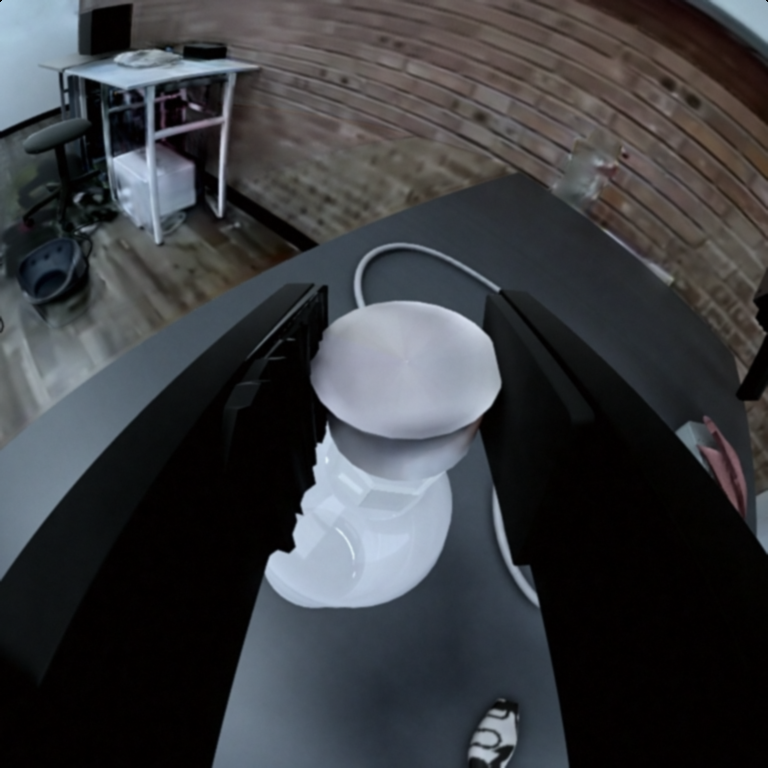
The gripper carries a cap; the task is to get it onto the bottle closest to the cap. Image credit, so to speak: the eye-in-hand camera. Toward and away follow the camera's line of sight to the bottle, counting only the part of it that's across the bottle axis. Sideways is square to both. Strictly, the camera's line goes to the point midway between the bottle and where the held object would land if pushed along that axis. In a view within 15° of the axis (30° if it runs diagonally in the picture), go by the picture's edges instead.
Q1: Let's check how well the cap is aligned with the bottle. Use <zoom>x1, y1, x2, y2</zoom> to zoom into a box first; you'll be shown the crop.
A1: <zoom>310, 320, 530, 540</zoom>
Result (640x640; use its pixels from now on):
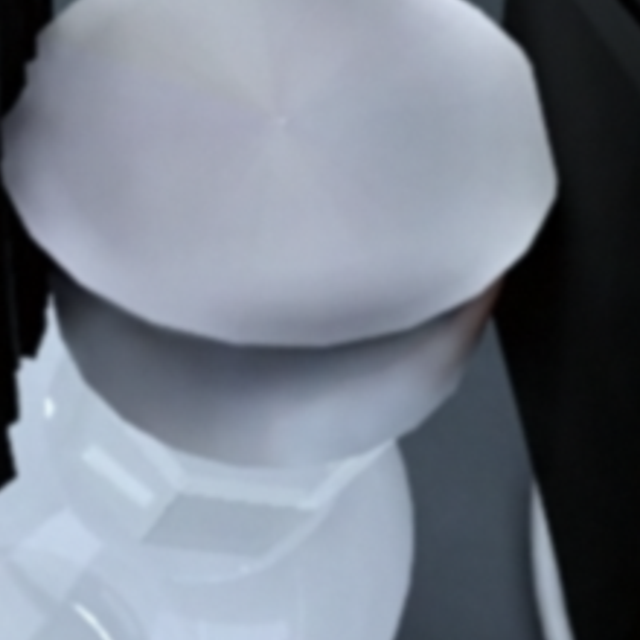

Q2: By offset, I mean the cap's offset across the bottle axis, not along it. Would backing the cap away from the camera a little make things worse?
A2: Yes

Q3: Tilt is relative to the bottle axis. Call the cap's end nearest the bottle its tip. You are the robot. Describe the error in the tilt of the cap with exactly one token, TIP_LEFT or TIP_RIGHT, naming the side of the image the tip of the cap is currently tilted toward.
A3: TIP_RIGHT

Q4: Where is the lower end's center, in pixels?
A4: [271, 274]

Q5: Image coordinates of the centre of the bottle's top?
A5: [253, 346]

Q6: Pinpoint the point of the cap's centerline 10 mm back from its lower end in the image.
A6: [276, 181]

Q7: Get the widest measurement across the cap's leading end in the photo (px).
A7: 435

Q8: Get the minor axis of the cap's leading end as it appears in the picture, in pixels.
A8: 347

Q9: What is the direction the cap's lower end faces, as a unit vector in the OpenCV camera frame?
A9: [0.00, 0.67, 0.74]

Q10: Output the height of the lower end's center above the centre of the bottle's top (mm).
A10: 6

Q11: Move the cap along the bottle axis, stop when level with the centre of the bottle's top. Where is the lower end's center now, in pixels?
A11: [248, 310]
